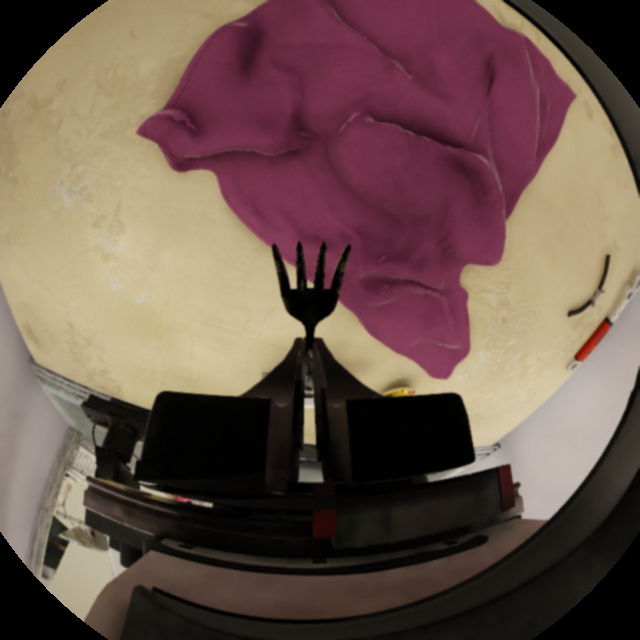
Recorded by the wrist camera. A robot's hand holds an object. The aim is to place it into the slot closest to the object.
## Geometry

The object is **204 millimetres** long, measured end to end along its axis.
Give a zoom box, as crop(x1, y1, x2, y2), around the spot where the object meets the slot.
crop(270, 350, 370, 450)
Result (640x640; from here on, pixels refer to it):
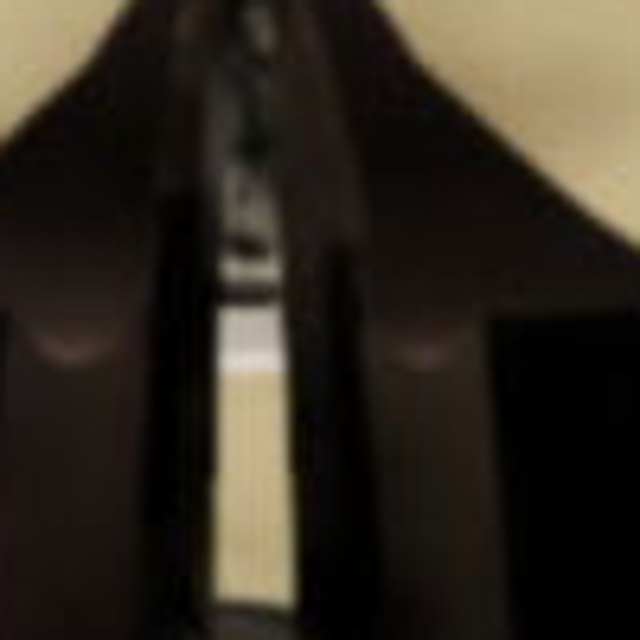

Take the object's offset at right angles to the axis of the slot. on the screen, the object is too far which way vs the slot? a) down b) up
b

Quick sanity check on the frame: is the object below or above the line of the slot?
Above

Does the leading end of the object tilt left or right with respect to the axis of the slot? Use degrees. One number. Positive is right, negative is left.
0.3

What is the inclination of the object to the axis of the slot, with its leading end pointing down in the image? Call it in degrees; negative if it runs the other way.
3.5

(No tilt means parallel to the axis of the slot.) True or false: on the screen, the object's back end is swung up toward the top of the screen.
True
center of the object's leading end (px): [253, 261]
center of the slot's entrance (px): [241, 292]
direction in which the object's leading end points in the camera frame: [-0.04, 0.46, 0.89]
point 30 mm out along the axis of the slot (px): [241, 265]

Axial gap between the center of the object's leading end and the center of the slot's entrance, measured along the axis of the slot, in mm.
Hard to tell when looking along the axis: about 0 to 14 mm. A look from the side would settle it.
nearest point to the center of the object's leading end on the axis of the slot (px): [241, 292]
